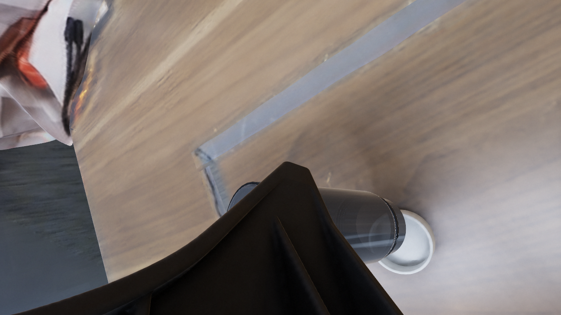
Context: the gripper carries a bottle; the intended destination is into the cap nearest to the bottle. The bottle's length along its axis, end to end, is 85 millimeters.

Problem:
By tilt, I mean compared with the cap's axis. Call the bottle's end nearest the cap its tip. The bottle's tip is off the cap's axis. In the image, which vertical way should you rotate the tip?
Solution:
Up
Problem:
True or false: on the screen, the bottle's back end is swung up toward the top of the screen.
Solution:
True
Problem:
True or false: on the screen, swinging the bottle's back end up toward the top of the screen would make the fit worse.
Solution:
True
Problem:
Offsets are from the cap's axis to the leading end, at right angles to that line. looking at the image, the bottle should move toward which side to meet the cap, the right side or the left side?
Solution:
the right side
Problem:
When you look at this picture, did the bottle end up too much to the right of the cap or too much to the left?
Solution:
left
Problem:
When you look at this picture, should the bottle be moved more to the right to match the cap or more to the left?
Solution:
right
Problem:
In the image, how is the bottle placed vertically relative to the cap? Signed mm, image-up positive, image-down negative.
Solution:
+13 mm
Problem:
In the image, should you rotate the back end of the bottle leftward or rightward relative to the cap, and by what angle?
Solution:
Rightward, 17°
